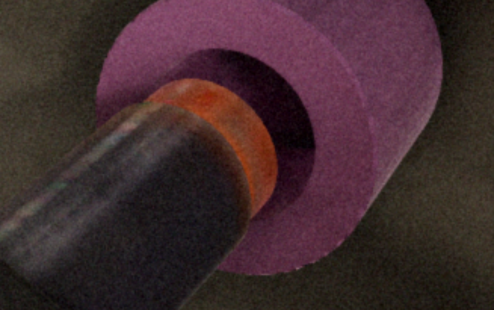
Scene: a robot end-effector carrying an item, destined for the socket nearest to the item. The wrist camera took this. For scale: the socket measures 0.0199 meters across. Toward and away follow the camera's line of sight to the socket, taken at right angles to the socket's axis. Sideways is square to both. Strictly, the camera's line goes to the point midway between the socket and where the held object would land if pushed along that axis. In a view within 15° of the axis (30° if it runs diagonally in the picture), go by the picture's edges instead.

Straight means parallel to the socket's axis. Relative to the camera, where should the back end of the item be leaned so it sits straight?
Toward the camera
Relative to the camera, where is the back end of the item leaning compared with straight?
Away from the camera
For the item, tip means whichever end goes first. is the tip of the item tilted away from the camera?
no
